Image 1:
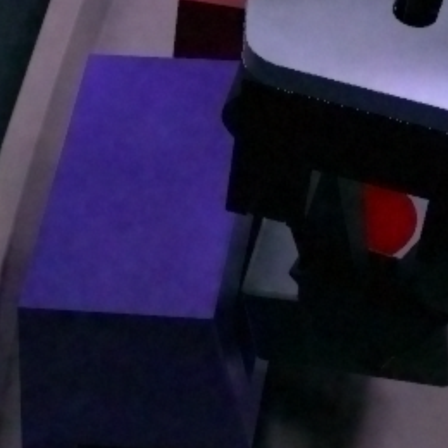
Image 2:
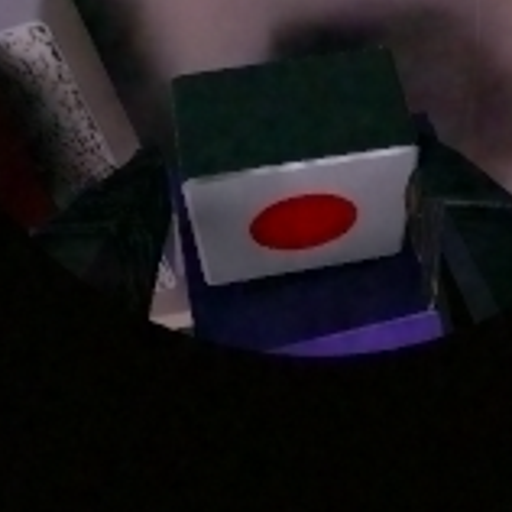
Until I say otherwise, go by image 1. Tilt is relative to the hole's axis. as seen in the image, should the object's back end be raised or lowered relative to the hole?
it should be raised.
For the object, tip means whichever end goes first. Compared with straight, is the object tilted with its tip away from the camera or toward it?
It's tilted with its tip away from the camera.
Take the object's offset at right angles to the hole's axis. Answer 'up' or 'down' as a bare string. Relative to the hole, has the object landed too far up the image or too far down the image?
up
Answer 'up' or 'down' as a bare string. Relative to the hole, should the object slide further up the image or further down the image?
down
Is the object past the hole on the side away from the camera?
Yes
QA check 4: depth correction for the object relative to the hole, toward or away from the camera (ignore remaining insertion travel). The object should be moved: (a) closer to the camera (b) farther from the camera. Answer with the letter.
a
